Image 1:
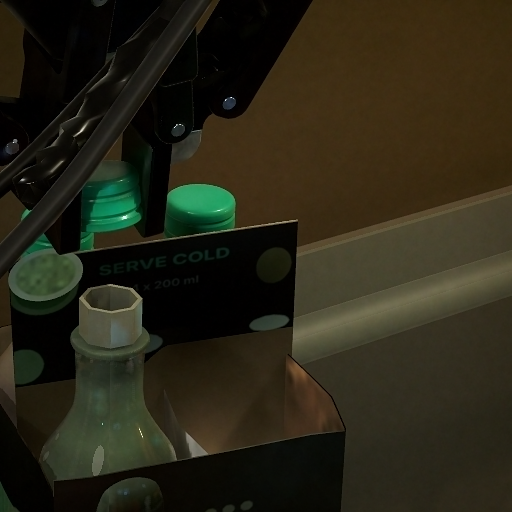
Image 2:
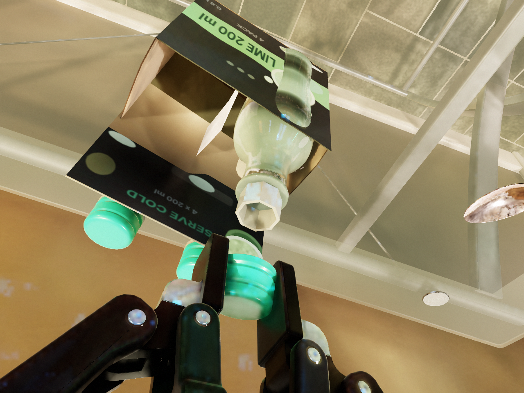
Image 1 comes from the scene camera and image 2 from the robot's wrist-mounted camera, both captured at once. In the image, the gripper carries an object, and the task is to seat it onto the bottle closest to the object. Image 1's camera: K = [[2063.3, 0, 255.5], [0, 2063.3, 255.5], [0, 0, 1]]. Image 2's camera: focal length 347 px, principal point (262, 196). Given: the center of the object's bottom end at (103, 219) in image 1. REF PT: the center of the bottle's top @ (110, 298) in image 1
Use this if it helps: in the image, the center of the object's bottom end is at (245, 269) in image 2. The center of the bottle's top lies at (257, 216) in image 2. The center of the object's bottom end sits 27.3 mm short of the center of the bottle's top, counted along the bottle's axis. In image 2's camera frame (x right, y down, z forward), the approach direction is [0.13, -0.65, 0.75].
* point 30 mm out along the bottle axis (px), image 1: (112, 216)
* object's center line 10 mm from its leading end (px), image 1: (100, 190)
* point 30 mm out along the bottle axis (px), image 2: (246, 268)
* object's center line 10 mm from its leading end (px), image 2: (241, 292)
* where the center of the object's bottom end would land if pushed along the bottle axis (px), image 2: (255, 222)
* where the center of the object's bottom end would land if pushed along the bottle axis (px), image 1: (102, 293)
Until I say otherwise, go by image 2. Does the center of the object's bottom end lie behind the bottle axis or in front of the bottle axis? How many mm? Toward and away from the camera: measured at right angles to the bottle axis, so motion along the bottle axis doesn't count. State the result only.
behind, 4.5 mm
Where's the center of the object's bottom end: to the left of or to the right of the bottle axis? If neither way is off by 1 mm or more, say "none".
none
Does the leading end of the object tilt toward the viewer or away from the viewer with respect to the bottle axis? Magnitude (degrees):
toward, 9.0°
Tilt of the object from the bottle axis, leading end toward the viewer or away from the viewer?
toward
